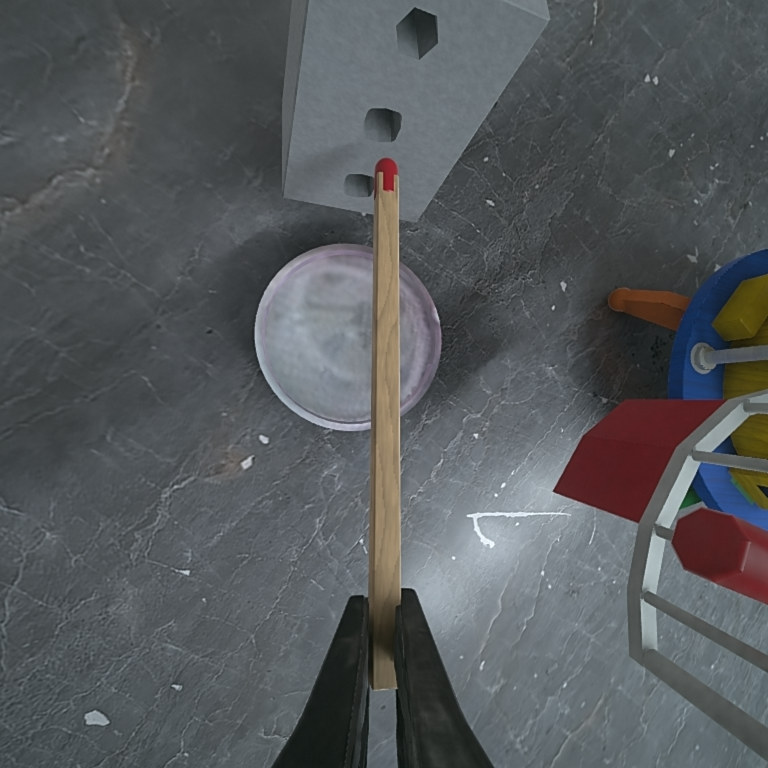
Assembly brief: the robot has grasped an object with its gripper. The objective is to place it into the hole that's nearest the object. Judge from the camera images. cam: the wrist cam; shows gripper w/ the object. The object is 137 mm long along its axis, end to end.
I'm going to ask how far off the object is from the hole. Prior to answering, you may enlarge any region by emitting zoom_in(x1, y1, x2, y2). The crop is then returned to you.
zoom_in(220, 10, 470, 260)
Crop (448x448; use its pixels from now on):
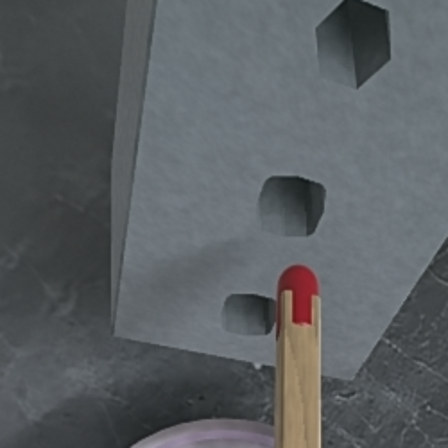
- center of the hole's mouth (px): (290, 208)
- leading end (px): (297, 271)
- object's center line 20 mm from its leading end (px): (297, 371)
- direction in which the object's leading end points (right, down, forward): [0.01, -0.97, 0.26]
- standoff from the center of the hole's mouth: 18.1 mm
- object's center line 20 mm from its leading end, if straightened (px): (305, 373)
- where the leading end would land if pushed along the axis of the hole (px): (291, 186)
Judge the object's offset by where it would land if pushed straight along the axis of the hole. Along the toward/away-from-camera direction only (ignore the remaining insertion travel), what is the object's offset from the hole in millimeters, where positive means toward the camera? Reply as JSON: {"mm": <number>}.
{"mm": 4.2}
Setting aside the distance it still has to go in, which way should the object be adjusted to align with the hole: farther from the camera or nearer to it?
Farther
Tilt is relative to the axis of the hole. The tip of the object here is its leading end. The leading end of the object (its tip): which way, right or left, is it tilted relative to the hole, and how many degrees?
Right, 4°
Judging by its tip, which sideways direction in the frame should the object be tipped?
Left
